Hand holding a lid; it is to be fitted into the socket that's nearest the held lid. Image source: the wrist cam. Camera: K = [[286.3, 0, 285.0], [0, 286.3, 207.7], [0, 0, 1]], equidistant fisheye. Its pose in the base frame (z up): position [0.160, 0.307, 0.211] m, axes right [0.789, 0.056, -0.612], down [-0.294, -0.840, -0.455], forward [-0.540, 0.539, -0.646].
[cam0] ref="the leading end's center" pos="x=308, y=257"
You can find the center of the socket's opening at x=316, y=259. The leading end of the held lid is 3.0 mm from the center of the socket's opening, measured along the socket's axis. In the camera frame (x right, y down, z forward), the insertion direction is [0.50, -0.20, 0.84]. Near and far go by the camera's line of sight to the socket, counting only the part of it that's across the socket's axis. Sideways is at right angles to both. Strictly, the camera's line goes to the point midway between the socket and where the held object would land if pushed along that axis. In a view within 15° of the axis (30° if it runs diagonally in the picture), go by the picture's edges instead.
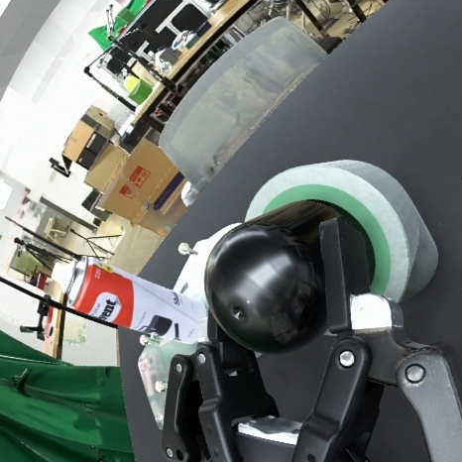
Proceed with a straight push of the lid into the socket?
No. Shift the lid 3.1 mm down in the image. Then guide it straight in.
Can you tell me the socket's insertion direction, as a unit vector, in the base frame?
[0.00, 0.65, -0.76]
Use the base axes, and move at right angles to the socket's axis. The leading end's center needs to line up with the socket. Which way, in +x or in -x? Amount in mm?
1.8 mm +x
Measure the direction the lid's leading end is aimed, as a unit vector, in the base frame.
[-0.02, 0.66, -0.75]
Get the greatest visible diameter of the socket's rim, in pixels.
119
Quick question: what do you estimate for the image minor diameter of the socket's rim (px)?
102
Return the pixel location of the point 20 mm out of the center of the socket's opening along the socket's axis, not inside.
x=296, y=275
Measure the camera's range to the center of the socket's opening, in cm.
13.6 cm
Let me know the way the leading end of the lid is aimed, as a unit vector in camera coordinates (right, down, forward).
[0.49, -0.20, 0.85]
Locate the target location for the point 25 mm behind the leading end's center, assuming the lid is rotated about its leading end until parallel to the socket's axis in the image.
x=280, y=278
